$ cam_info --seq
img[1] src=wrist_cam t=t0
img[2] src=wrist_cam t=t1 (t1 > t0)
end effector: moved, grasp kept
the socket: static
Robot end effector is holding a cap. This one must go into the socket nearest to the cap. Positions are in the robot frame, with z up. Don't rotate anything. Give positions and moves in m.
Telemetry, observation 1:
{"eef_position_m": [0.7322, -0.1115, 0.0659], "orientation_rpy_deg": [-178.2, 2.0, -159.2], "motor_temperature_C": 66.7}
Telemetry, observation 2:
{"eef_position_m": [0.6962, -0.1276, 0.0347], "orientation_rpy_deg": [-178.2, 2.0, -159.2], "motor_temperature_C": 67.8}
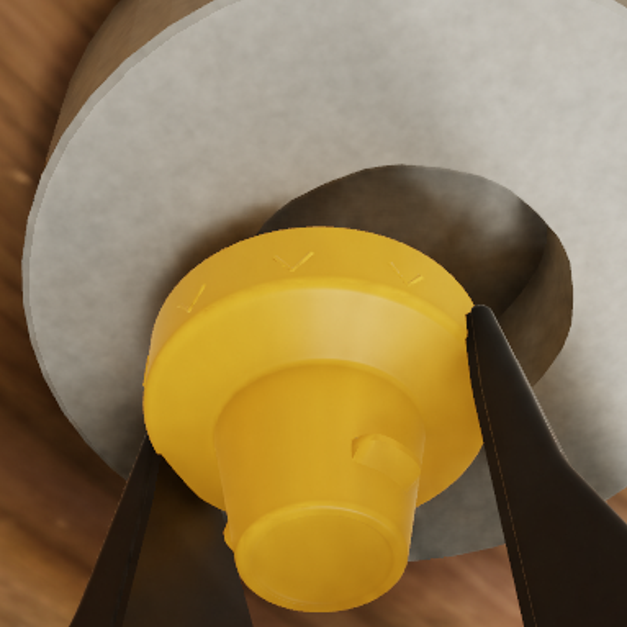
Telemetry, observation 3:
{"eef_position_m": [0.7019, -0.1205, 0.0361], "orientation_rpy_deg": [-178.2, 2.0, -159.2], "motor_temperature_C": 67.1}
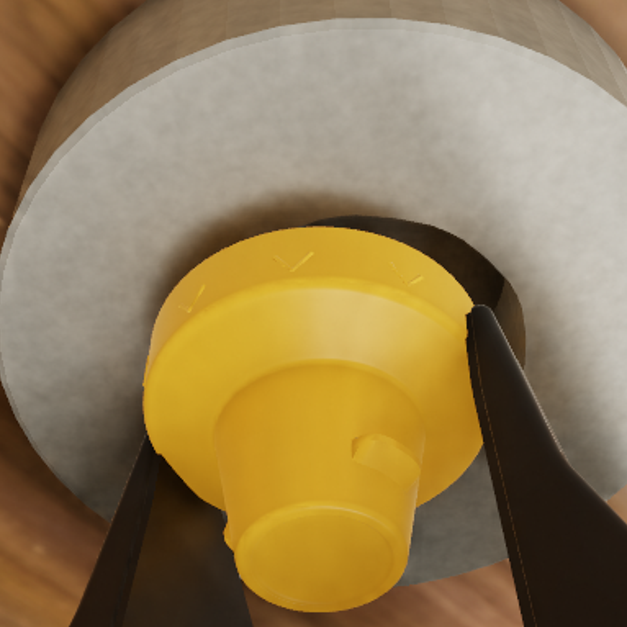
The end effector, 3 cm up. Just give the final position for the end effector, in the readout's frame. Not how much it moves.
[0.7019, -0.1205, 0.0661]
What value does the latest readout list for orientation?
[-178.2, 2.0, -159.2]
